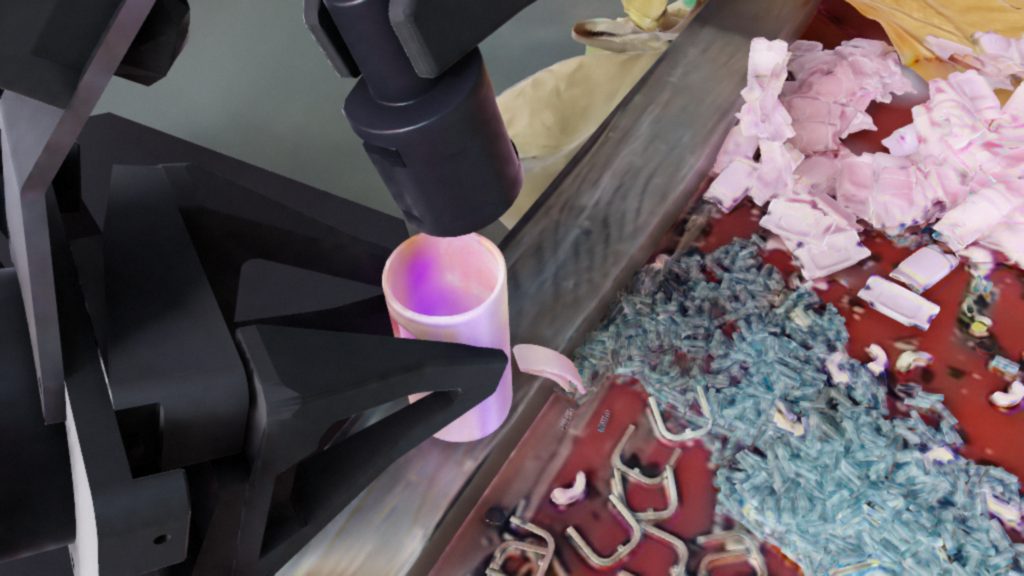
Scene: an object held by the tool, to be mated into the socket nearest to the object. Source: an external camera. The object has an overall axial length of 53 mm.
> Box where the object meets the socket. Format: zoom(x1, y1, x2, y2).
zoom(220, 0, 710, 490)
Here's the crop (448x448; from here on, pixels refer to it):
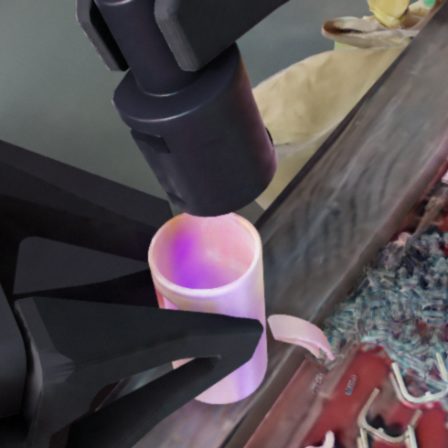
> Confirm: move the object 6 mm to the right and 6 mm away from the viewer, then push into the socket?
No. That move goes the wrong way. Swing the object's rear end 14 degrees to the right and 3 degrees away from the viewer, pivoting on its bottom. Move the object 6 mm to the left and 6 mm away from the viewer. Then slide it straight in.
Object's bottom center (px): (221, 172)
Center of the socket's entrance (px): (205, 248)
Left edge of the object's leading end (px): (166, 188)
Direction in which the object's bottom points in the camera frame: [0.26, 0.55, 0.79]
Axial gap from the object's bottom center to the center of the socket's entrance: 33 mm
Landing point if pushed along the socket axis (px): (230, 262)
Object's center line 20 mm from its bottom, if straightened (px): (214, 102)
